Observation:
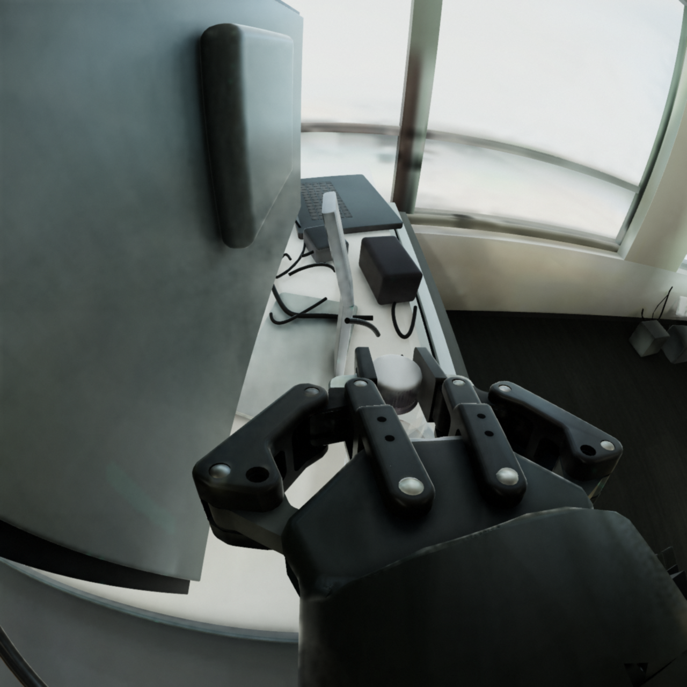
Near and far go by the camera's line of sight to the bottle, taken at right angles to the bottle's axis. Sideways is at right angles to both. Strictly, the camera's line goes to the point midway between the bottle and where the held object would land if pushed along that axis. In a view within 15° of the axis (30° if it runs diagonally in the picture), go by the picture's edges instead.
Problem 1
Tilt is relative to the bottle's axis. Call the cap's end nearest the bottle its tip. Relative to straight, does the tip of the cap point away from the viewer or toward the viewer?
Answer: toward
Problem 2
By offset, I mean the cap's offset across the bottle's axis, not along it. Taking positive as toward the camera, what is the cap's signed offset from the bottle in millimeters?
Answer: +8 mm
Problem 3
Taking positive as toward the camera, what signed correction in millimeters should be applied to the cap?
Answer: -8 mm
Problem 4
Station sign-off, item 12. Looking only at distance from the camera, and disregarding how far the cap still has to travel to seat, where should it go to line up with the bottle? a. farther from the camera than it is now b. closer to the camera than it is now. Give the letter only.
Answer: a
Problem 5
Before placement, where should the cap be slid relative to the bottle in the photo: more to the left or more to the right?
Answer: It should be slid more to the right.
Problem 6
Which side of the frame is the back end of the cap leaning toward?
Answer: Left
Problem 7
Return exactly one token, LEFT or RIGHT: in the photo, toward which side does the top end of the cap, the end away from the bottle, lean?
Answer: LEFT
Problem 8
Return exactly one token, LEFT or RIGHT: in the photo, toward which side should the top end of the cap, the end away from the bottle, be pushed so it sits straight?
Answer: RIGHT
